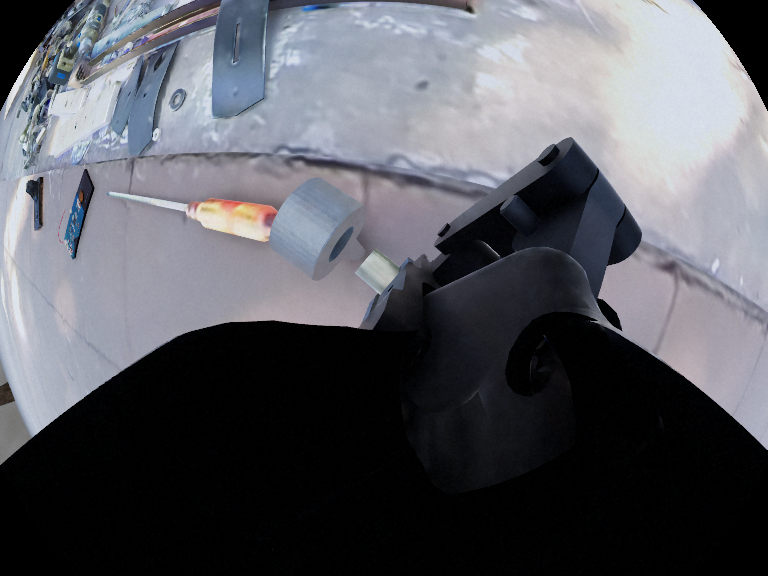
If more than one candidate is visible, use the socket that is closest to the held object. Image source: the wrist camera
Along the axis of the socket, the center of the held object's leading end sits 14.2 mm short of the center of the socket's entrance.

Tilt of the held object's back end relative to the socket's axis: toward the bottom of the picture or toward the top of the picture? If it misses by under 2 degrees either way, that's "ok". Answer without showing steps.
down
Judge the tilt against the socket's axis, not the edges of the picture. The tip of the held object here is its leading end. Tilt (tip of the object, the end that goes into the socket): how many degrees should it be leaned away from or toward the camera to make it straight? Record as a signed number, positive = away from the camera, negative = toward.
8°
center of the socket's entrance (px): [341, 244]
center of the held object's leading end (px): [365, 260]
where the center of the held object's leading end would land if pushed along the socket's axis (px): [342, 244]
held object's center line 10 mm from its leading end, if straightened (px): [381, 271]
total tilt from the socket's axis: 10 degrees
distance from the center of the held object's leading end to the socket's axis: 1.8 mm
